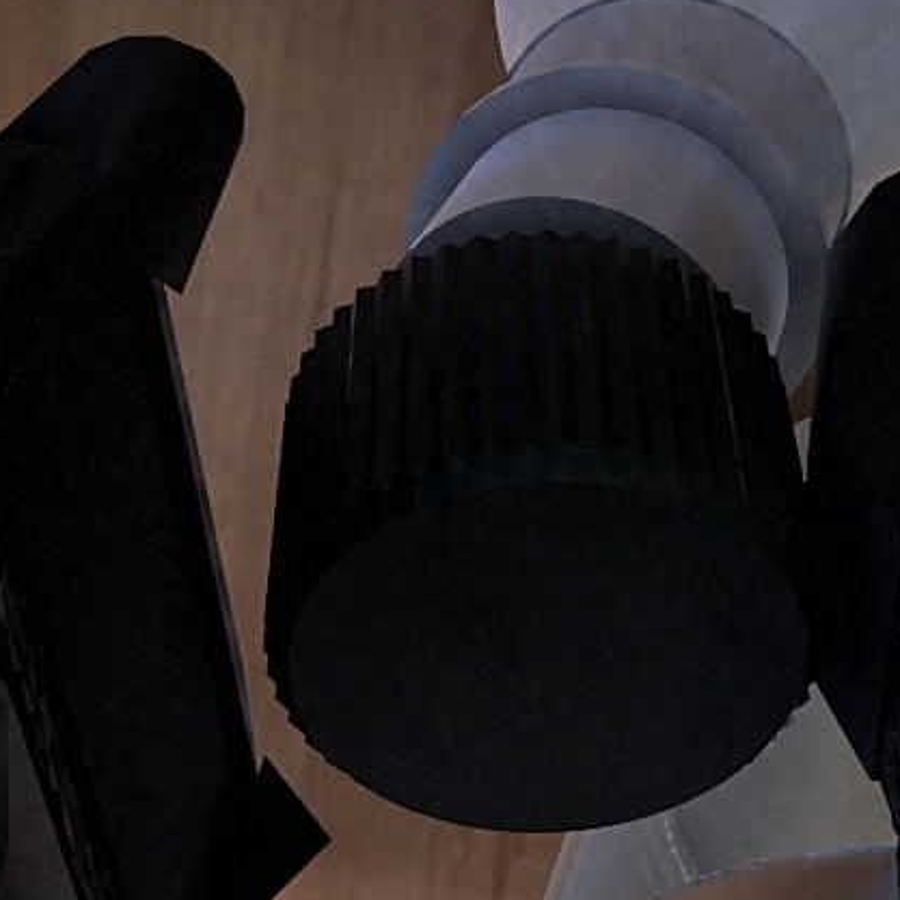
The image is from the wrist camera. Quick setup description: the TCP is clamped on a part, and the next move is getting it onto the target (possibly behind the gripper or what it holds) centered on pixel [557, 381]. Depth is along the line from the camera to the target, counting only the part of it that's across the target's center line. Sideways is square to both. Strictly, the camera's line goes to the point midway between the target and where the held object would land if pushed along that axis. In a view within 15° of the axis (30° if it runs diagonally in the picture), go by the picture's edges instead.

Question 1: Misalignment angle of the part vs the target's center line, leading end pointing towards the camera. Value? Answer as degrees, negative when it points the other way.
7

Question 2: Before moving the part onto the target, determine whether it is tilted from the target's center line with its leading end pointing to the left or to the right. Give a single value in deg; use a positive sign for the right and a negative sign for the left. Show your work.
Leading end at (536, 429)
10 mm back along its center line: (542, 545)
If it were straight, that would be at (495, 509)
The difference has a component of 57.9 px to the right
At about 17.18 px/mm, that's 57.9 / 17.18 = 3.4 mm
Its back end leans asin(3.4 / 10) = 20° that way, so its leading end points to the left
Final answer: -20

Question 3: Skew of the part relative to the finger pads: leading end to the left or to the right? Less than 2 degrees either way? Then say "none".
none
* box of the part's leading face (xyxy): [285, 229, 787, 602]
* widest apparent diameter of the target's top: 394 px
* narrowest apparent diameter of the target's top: 339 px
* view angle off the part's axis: 42 degrees
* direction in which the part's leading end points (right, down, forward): [-0.03, -0.59, 0.81]
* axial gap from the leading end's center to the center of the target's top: 7.0 mm
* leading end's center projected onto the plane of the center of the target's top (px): (561, 380)
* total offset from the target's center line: 0.2 mm
